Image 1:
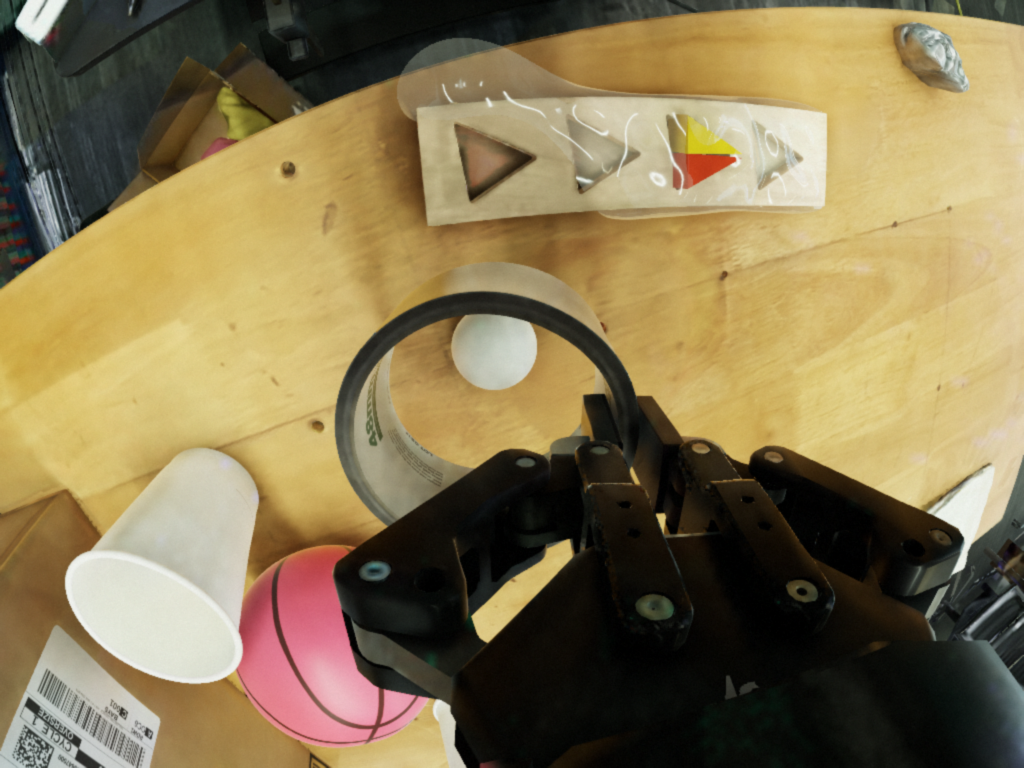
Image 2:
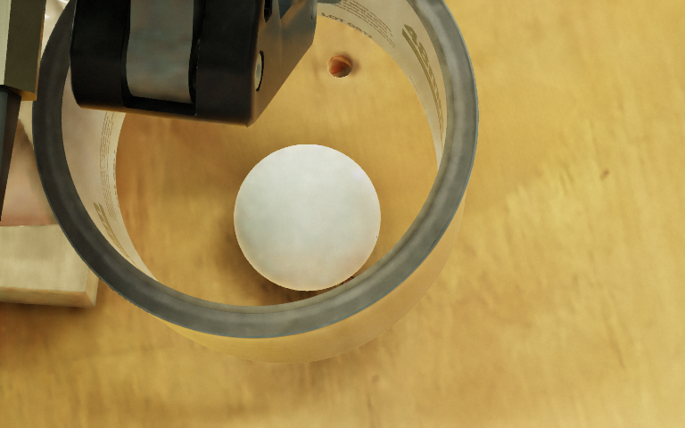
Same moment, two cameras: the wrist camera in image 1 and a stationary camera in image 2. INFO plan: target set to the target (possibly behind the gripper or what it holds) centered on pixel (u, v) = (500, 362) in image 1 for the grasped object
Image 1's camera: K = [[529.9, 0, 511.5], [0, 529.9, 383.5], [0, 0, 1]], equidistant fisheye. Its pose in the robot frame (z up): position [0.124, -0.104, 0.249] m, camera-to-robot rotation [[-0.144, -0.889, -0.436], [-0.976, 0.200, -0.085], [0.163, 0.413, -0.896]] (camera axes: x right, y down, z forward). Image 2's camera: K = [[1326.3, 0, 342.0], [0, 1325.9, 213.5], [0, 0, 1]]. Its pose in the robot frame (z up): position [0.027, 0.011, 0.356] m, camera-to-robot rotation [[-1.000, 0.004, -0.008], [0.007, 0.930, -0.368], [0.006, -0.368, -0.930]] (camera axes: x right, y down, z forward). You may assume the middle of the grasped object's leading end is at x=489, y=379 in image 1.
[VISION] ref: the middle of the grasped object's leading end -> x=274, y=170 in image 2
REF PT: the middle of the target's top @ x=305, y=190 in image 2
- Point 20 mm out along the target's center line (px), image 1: x=507, y=381
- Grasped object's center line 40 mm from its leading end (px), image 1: x=482, y=428
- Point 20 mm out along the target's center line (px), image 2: x=304, y=158
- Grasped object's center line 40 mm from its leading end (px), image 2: x=252, y=125
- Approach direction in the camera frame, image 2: [-0.01, 0.37, 0.93]
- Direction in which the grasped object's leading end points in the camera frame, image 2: [0.06, 0.20, 0.98]
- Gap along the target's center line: 29.4 mm
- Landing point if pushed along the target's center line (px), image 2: x=278, y=216
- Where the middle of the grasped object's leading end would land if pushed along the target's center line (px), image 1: x=480, y=351
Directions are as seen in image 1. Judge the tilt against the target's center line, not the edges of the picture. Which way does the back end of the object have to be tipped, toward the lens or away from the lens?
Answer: Away from the lens
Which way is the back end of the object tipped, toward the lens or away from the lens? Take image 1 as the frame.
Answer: Toward the lens
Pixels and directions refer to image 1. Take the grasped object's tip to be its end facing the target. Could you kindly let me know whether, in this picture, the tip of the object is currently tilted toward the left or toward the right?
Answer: The tip is tilted toward the right.
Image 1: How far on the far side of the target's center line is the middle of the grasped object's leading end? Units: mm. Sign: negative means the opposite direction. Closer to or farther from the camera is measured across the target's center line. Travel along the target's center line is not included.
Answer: -7.9
